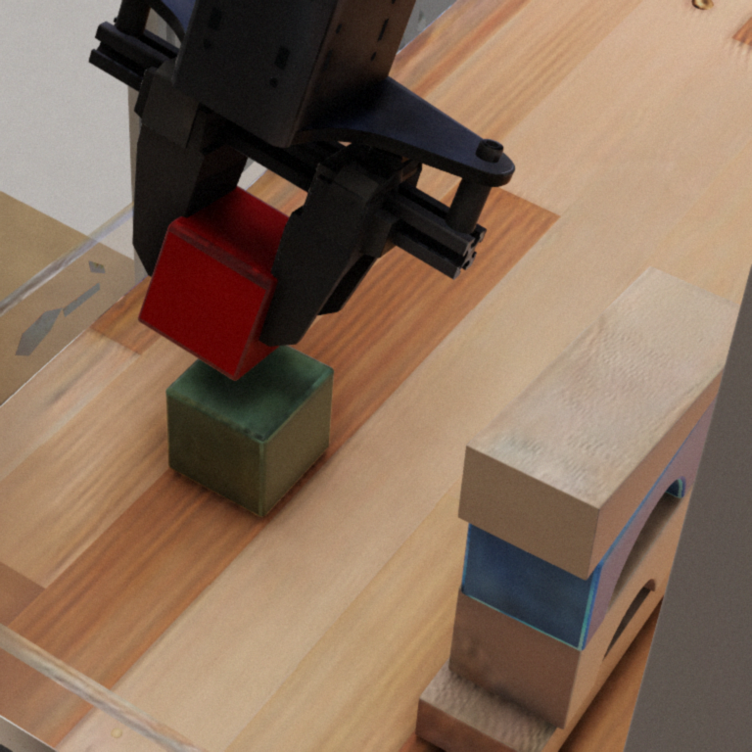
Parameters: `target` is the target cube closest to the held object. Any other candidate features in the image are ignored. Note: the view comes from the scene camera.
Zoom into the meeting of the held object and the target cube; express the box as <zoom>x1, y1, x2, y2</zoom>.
<zoom>40, 180, 430, 570</zoom>
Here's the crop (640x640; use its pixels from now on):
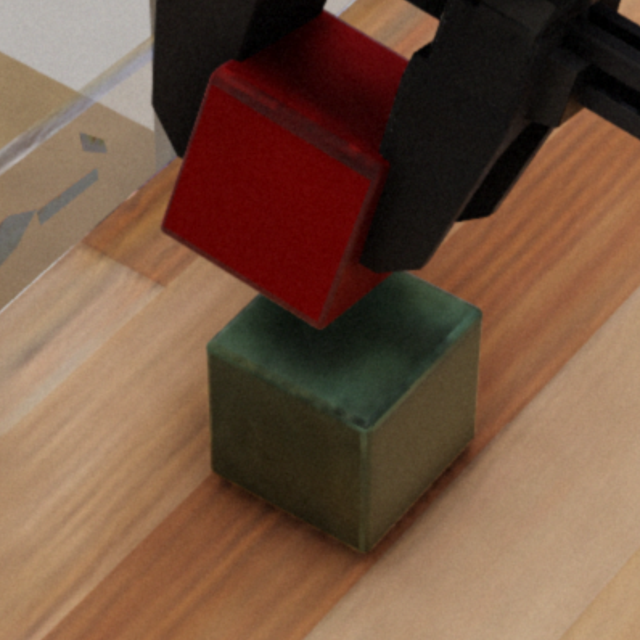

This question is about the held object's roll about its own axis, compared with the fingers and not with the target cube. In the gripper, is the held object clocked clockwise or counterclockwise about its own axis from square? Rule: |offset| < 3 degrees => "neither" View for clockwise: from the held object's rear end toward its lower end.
neither

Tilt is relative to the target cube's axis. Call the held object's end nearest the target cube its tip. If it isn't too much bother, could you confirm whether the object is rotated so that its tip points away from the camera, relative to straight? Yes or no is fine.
No

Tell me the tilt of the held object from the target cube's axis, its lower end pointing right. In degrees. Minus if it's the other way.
-16

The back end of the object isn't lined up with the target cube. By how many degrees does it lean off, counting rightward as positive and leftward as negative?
+16°

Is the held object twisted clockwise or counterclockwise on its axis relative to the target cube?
Counterclockwise

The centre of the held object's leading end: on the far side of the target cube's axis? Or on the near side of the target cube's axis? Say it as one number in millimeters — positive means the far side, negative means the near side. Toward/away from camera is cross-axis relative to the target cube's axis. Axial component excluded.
6.3

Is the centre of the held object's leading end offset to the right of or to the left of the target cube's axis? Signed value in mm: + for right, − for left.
-8.2

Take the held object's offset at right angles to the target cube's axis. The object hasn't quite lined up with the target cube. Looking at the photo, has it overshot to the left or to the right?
It has overshot to the left.

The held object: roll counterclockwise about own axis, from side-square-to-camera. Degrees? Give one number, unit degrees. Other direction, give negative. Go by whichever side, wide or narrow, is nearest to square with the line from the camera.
-20
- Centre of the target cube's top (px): (345, 324)
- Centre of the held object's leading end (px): (290, 244)
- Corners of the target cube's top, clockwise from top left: (201, 343), (323, 224), (487, 307), (369, 431)
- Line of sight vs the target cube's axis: 44 degrees
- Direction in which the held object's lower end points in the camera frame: [-0.33, 0.76, 0.56]
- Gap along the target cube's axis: 10.3 mm
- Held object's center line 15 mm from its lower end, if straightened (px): (290, 168)
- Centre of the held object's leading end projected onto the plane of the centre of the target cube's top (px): (289, 293)
